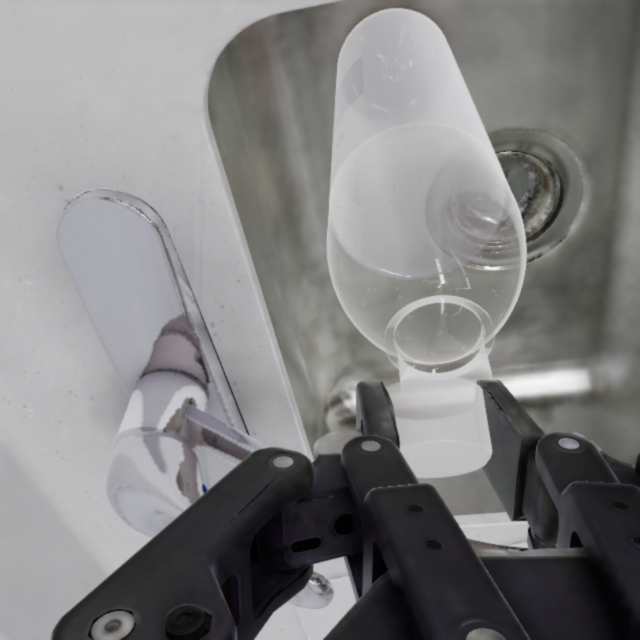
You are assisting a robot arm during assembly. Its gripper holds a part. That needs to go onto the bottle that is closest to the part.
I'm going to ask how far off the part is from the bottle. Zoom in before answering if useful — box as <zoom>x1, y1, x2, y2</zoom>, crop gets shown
<zoom>260, 240, 540, 520</zoom>
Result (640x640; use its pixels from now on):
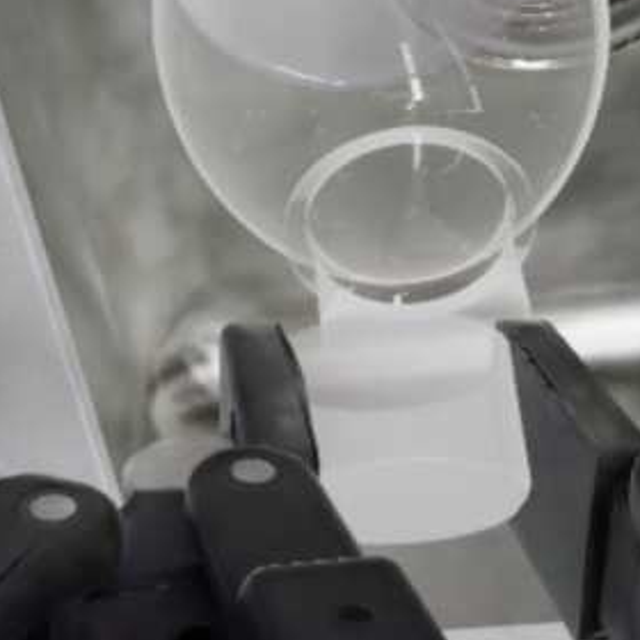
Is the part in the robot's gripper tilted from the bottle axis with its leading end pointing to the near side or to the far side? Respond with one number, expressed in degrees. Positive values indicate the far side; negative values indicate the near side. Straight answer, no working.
-19
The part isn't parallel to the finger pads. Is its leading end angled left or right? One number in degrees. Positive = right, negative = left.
0
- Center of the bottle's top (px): [409, 235]
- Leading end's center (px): [386, 364]
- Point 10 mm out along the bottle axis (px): [418, 287]
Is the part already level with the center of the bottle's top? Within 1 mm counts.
No
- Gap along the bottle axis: 22.7 mm
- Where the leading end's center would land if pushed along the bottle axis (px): [369, 239]
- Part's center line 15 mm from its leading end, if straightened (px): [399, 461]
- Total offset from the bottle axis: 5.4 mm
